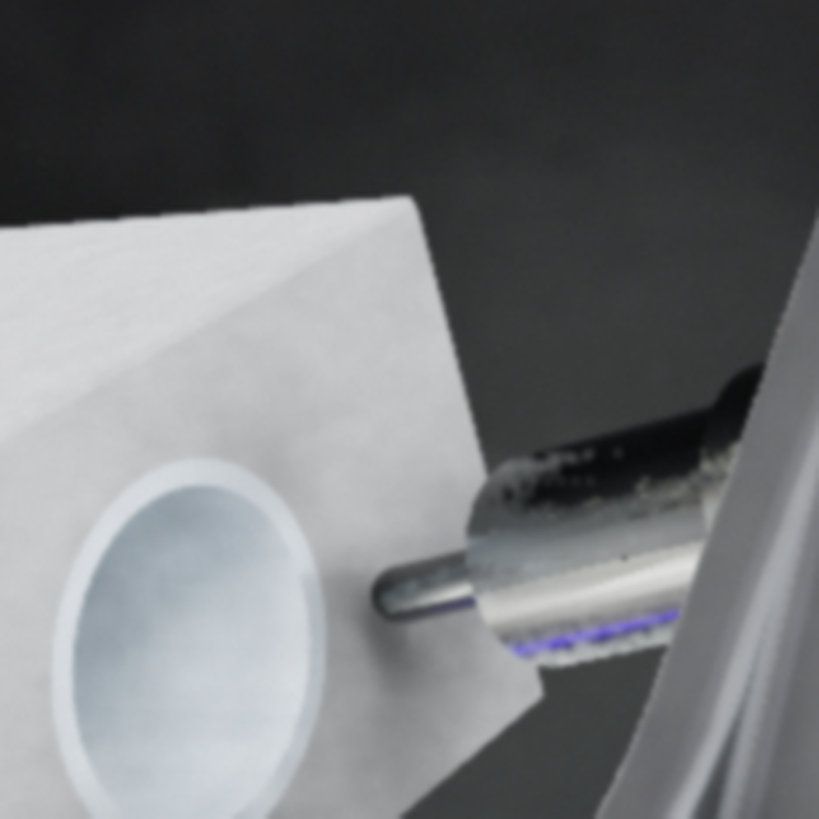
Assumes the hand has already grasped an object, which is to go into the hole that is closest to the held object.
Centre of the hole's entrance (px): (196, 657)
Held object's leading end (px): (379, 599)
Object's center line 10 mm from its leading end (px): (556, 556)
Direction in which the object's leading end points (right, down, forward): [-0.76, 0.31, 0.58]
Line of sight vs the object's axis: 43°
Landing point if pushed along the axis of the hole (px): (364, 599)
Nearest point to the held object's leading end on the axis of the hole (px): (211, 657)
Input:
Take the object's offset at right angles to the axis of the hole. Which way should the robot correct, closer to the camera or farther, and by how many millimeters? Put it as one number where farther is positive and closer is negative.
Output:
-9.4 mm
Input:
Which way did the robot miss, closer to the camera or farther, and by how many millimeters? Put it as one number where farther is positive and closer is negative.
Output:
+9.4 mm
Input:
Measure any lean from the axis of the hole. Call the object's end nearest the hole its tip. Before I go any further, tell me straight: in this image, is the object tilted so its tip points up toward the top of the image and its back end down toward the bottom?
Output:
No
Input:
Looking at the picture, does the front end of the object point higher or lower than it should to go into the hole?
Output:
lower
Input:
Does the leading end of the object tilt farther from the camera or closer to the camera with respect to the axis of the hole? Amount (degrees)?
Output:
8° farther
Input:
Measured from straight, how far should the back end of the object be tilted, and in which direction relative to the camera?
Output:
8°, away from the camera
